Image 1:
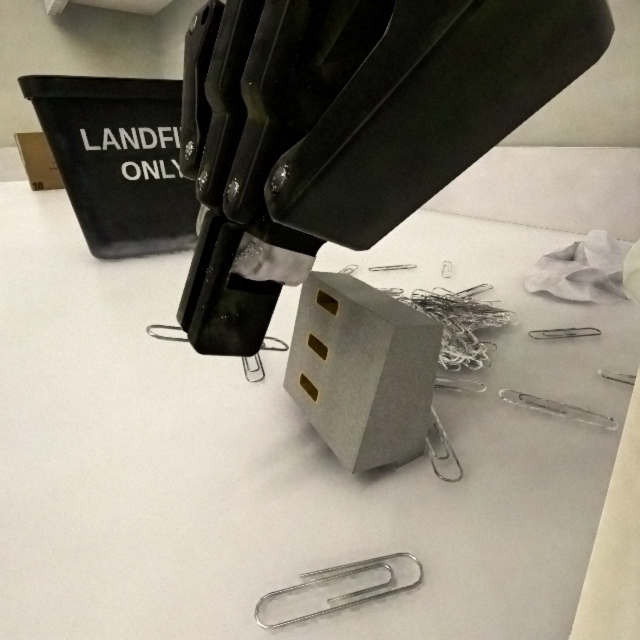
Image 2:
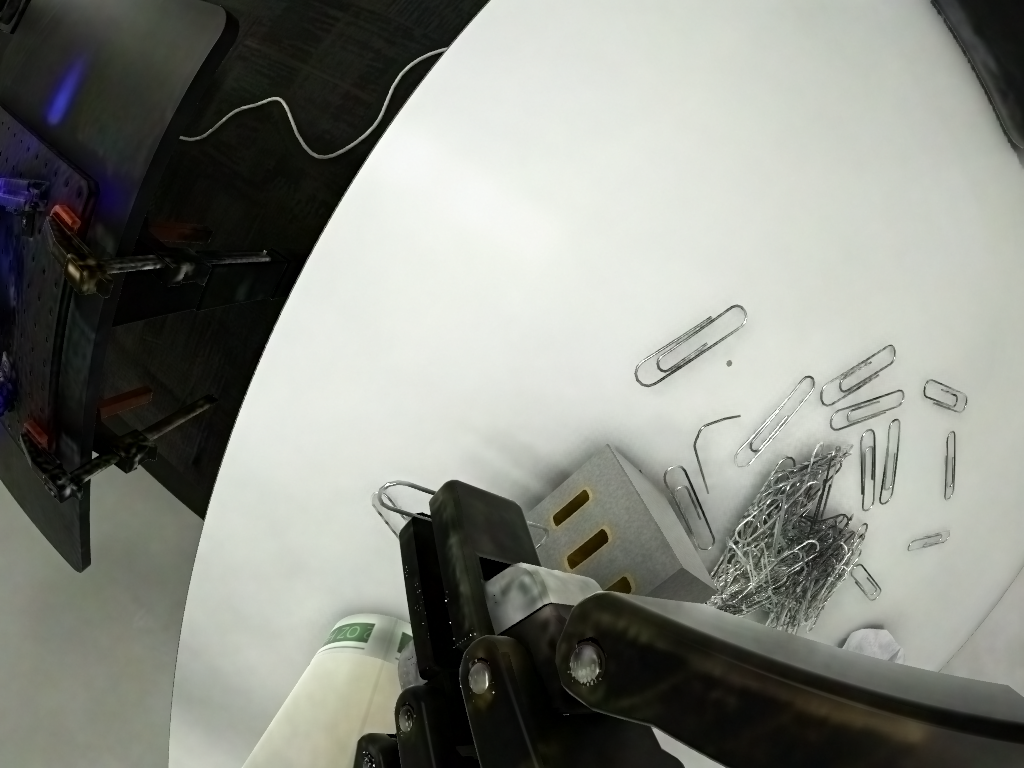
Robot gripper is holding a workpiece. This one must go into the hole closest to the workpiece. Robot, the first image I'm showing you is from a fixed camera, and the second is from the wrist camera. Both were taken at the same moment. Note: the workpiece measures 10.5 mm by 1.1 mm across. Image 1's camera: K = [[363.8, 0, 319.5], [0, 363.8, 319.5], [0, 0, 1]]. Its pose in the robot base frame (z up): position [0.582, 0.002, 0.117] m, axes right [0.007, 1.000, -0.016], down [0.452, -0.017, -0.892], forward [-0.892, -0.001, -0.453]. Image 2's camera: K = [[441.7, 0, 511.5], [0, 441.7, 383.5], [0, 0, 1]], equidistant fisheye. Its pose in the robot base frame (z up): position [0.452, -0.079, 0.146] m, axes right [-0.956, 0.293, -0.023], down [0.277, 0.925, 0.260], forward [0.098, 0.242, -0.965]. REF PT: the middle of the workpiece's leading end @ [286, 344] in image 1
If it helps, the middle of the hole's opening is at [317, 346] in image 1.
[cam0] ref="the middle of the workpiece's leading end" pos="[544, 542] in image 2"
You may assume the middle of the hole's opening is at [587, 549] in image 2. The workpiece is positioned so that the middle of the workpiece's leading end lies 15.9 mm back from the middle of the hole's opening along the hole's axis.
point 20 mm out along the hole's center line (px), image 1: [271, 348]
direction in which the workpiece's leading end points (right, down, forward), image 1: [0.73, 0.12, 0.67]
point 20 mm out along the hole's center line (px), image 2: [541, 520]
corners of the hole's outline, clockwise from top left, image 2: [565, 557], [603, 527], [610, 540], [570, 571]
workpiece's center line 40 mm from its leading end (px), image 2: [415, 504]
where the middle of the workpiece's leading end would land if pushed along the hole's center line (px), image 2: [581, 563]
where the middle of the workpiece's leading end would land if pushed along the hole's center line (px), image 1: [323, 343]
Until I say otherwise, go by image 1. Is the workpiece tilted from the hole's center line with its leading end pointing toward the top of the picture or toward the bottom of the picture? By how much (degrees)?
down, 6.5 degrees
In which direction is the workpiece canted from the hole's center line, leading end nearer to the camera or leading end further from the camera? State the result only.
further
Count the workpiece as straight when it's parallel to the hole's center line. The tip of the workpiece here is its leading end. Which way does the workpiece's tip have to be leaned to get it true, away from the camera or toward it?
Toward
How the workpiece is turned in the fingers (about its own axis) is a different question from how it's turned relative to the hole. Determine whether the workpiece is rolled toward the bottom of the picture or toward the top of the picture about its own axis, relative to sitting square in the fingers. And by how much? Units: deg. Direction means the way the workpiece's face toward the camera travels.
up, 1.6 degrees
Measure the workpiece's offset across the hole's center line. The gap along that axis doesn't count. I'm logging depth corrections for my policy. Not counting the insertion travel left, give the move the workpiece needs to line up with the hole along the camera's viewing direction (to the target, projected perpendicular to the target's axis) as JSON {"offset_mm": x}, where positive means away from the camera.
{"offset_mm": 4.5}
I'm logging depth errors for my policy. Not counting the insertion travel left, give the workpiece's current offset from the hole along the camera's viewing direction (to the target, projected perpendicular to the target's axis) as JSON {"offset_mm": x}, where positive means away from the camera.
{"offset_mm": -4.5}
